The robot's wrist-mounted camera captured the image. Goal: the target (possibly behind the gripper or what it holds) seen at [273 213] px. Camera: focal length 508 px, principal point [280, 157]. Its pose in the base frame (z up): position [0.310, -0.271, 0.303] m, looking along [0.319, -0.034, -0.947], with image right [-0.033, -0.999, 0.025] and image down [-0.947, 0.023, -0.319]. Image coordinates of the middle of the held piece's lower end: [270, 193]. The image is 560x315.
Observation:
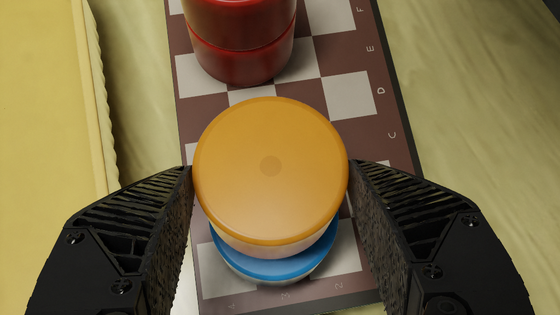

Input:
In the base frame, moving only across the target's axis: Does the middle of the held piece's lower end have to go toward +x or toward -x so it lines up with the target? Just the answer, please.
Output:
-x

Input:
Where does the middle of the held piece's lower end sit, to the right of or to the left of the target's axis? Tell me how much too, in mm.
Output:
left, 1.5 mm

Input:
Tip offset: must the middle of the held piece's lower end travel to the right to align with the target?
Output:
yes

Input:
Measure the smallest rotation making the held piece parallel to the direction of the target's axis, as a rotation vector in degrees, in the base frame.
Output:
[0, 0, 0]

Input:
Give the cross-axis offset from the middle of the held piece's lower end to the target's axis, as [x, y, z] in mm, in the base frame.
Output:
[-7.5, -1.3, 0.0]

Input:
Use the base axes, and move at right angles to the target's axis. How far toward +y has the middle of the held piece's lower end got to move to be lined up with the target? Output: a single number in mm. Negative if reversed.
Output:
-1.3

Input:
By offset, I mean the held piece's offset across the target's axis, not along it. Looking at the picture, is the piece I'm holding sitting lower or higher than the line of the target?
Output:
higher

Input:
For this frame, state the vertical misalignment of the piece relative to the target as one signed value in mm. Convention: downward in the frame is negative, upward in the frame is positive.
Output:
+7.4 mm

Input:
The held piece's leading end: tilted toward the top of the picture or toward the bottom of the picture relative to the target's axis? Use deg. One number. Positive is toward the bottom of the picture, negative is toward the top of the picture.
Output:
0
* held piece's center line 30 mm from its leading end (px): [270, 171]
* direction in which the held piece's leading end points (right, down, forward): [-0.02, 0.32, 0.95]

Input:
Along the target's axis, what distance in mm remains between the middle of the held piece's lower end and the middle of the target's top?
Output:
Unclear when looking along the axis: probably 1 to 23 mm. A side view would help.
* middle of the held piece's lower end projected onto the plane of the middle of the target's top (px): [270, 196]
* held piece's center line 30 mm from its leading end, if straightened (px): [270, 172]
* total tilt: 0°
